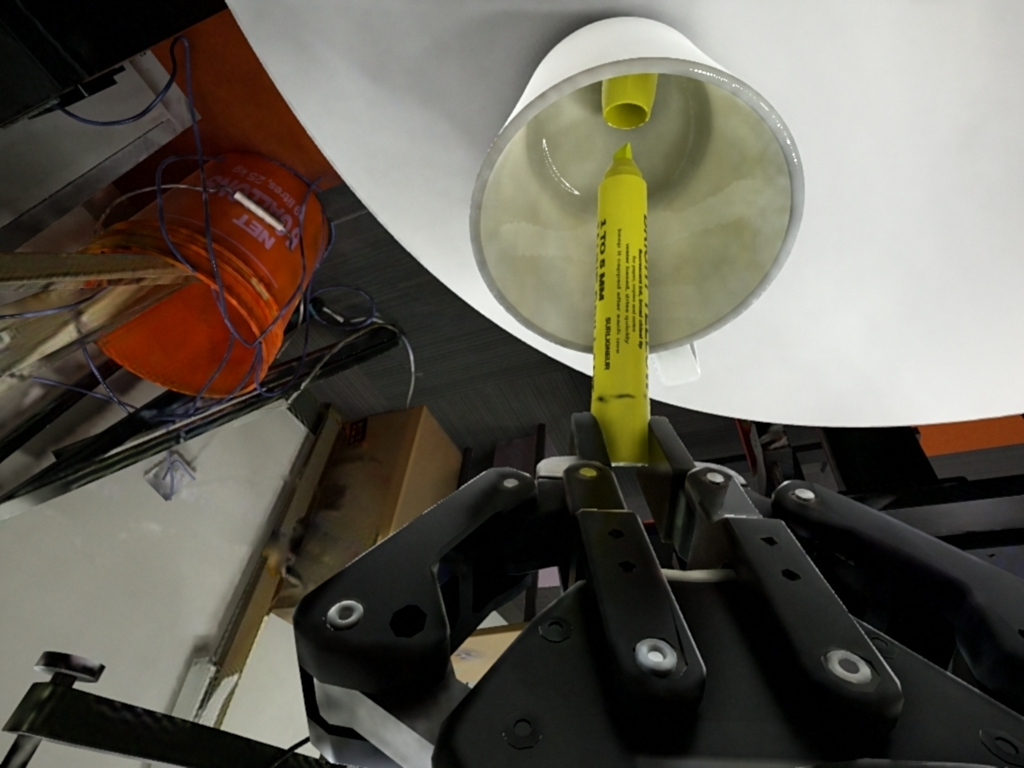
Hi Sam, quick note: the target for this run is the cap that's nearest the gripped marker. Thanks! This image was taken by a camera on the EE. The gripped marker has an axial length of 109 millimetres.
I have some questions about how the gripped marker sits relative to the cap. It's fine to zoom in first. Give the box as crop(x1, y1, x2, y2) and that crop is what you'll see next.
crop(530, 60, 700, 230)
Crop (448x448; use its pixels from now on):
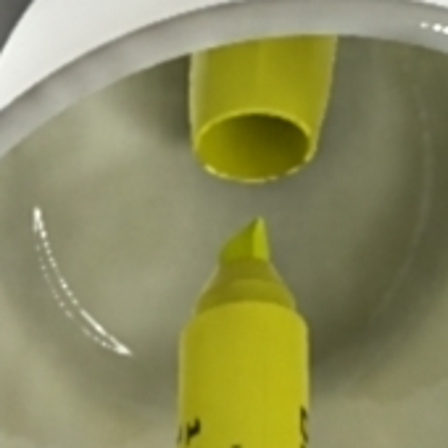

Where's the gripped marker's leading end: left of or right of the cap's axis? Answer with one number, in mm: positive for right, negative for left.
+0.2

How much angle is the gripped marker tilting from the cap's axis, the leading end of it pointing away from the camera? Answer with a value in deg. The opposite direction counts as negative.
+5

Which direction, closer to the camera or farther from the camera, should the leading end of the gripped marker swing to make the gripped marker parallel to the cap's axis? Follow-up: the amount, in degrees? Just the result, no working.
closer, 5 degrees

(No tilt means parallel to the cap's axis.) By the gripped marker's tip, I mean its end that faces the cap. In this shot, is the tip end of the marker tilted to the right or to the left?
It's tilted to the left.

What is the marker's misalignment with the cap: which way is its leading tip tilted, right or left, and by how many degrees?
Left, 4 degrees

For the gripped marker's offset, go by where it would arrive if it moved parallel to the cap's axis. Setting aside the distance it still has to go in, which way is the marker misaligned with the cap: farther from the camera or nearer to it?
Nearer

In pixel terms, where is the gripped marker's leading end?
[247, 223]

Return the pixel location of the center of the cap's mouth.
[253, 147]

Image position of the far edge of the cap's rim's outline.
[250, 179]

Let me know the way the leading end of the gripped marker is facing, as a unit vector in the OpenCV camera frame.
[0.05, -0.98, 0.18]

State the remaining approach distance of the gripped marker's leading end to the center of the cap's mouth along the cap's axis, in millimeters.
11.8 mm
